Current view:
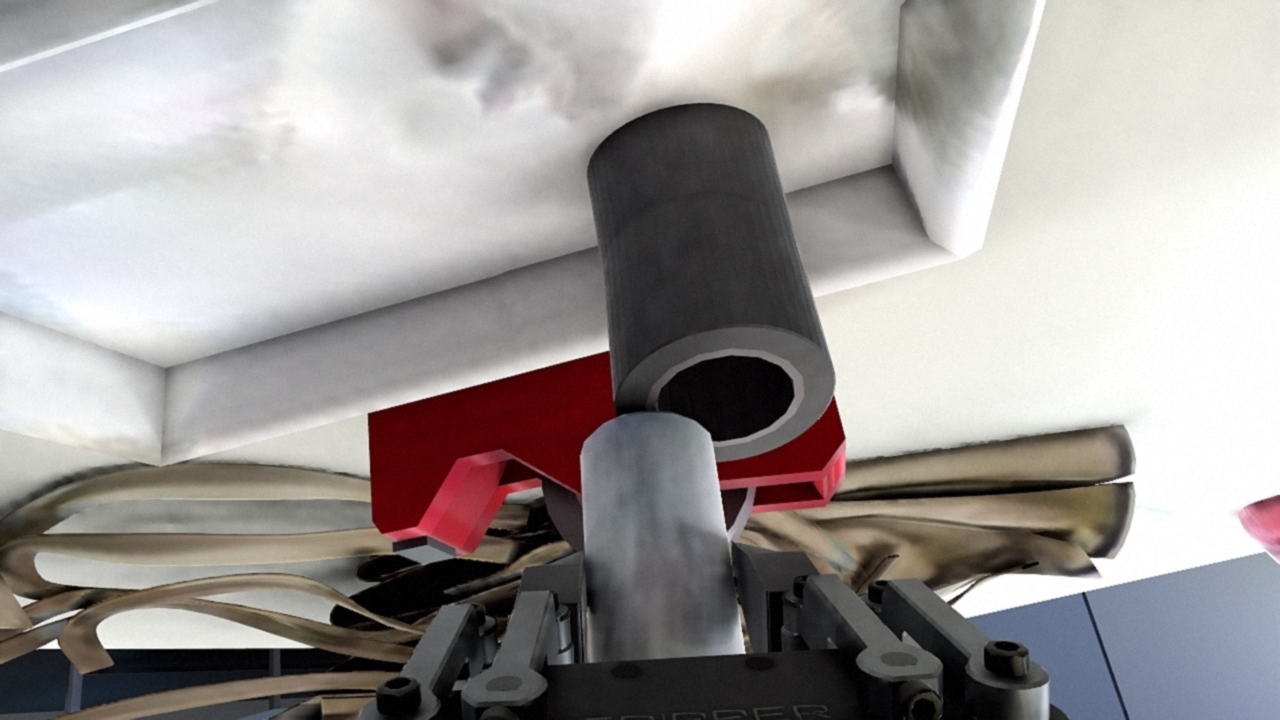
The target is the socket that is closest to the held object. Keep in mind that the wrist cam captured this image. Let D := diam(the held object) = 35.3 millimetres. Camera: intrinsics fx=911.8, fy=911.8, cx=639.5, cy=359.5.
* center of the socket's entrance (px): (725, 400)
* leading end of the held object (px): (646, 444)
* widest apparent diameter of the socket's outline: 140 px
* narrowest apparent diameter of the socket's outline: 83 px
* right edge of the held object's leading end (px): (709, 436)
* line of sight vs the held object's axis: 57 degrees
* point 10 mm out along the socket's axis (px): (730, 431)
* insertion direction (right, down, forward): [-0.08, -0.76, 0.64]
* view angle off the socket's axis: 53 degrees
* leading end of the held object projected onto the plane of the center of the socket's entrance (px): (645, 437)
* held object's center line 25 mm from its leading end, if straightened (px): (655, 525)
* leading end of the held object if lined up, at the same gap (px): (726, 408)

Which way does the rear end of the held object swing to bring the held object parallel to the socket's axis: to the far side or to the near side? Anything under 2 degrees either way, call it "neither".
neither

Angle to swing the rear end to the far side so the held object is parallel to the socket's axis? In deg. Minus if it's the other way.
-1

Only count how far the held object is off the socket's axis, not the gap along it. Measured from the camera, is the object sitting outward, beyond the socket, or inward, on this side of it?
Outward

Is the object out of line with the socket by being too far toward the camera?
No

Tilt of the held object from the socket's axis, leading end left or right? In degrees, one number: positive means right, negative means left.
0

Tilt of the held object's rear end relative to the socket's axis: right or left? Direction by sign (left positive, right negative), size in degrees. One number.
0
